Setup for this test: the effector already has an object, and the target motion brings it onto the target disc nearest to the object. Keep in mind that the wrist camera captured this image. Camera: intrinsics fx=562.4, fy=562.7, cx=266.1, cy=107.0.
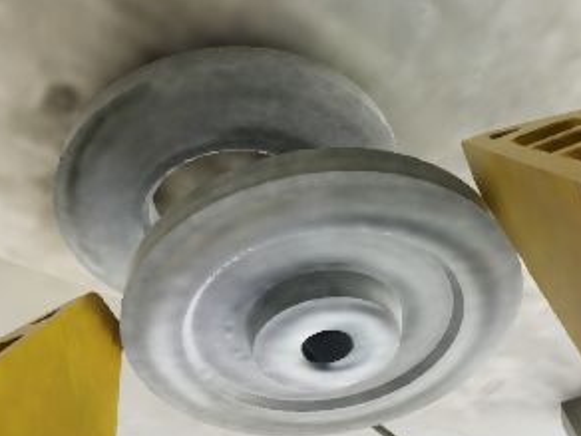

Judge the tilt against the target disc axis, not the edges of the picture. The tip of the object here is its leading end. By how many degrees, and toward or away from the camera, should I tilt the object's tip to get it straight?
4 degrees, toward the camera.
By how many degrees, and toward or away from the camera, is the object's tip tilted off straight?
4 degrees, away from the camera.
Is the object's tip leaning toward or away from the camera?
It's leaning away from the camera.
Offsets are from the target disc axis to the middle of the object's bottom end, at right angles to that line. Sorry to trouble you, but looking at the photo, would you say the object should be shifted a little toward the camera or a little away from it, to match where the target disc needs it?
toward
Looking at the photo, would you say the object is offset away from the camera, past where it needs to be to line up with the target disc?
Yes
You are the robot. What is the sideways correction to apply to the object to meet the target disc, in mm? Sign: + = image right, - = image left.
-19 mm
